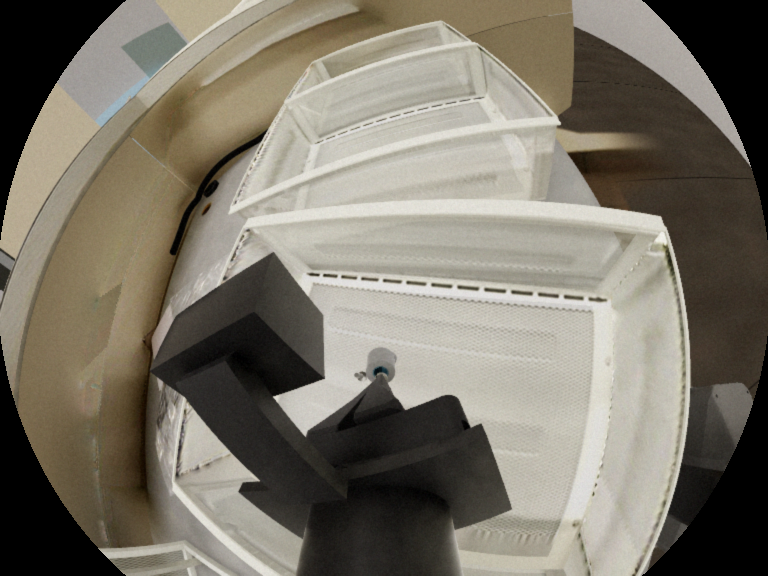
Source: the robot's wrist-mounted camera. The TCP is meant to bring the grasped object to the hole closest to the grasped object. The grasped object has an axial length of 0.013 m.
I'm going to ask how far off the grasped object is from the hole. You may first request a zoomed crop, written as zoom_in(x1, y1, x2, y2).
zoom_in(330, 310, 430, 410)
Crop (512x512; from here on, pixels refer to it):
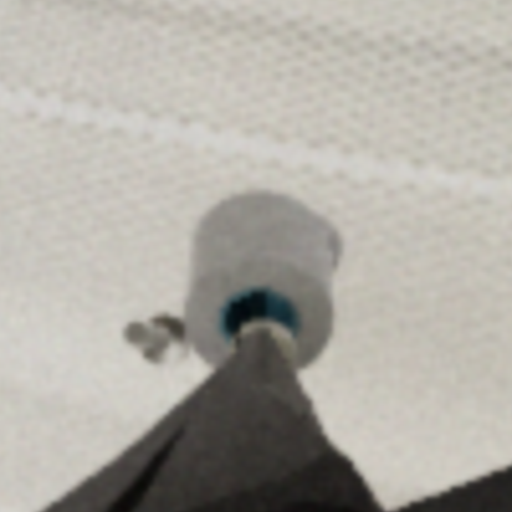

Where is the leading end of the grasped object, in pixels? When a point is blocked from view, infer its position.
(263, 346)

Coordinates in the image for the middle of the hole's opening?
(258, 322)

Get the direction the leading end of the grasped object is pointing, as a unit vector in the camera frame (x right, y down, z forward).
[0.00, -0.25, 0.97]

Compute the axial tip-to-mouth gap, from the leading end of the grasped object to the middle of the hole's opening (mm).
10.4

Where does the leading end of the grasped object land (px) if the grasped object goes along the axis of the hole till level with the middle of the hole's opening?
(264, 307)

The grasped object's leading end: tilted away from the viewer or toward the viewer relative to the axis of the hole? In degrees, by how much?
Hard to tell from this view: probably between 25 degrees toward and 12 degrees away. A closer look or another angle would help.

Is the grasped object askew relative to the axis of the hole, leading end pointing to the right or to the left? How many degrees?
Unclear from this view: somewhere between 14 degrees left and 23 degrees right. A closer look or another angle would help.
